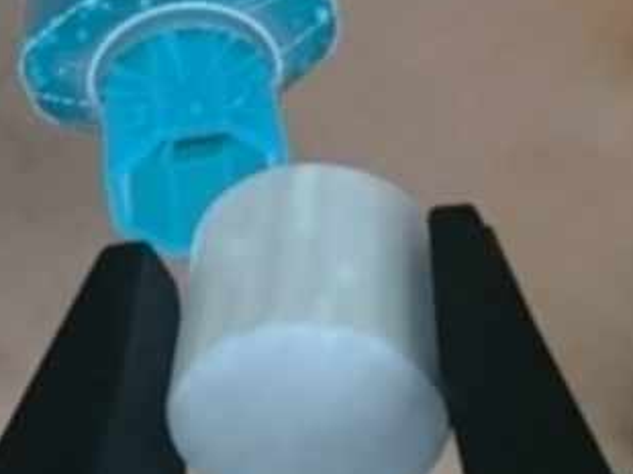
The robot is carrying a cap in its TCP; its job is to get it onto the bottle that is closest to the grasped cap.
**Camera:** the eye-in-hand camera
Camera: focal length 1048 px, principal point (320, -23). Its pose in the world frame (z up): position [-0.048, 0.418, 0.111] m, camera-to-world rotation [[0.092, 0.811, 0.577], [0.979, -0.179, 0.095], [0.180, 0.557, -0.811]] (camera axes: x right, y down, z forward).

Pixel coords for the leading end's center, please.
(318, 260)
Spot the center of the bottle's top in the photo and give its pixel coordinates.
(200, 190)
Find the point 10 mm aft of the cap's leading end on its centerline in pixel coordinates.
(313, 346)
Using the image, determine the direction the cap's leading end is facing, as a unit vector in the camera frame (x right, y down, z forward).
[0.04, -0.49, 0.87]
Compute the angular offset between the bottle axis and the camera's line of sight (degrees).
45.6
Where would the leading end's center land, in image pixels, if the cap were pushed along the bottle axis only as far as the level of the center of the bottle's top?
(305, 202)
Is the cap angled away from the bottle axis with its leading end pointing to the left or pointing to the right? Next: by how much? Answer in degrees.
12.2° right
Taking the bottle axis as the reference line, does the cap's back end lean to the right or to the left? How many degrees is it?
12.2° left
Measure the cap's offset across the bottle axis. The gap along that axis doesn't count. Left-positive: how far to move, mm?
9.6 mm
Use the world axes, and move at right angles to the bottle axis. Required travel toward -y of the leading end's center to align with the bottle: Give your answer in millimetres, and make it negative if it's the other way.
9.6
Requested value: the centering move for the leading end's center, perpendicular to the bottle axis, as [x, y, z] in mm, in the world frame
[-4.4, -9.6, 0.0]
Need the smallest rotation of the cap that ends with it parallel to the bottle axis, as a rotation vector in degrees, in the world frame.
[-12, 7, 0]
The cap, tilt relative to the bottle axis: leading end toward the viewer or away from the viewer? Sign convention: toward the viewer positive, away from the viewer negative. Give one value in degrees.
-6.6
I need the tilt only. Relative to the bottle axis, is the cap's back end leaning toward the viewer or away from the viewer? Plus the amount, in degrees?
6.6° toward
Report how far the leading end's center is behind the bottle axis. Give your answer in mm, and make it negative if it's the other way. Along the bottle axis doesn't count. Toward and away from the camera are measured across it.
4.4
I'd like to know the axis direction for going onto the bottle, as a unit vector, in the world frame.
[0.00, 0.00, -1.00]
